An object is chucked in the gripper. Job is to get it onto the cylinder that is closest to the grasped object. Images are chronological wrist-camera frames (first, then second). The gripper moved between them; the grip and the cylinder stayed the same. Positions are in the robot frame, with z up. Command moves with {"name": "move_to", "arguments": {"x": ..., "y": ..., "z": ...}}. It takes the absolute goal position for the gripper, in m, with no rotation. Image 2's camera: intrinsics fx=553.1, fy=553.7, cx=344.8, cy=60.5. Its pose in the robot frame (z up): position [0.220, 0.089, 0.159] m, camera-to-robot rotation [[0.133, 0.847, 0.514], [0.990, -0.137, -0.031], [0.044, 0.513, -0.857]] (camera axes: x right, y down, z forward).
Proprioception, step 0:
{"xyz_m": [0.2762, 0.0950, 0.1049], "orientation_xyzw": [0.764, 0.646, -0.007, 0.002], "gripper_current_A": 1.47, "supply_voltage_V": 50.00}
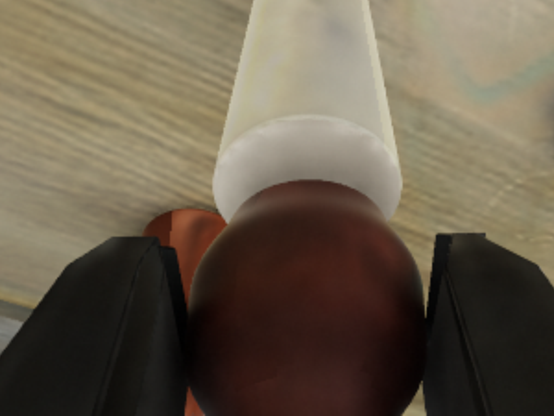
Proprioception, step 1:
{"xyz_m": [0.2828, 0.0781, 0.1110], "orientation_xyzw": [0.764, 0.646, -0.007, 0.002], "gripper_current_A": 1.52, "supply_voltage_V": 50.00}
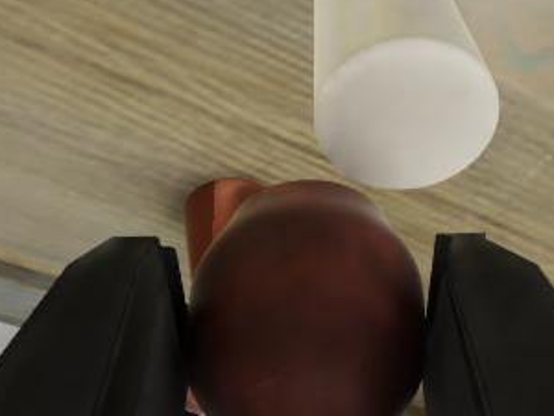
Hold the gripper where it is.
{"name": "move_to", "arguments": {"x": 0.2828, "y": 0.0781, "z": 0.1110}}

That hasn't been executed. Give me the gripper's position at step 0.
[0.2762, 0.0950, 0.1049]
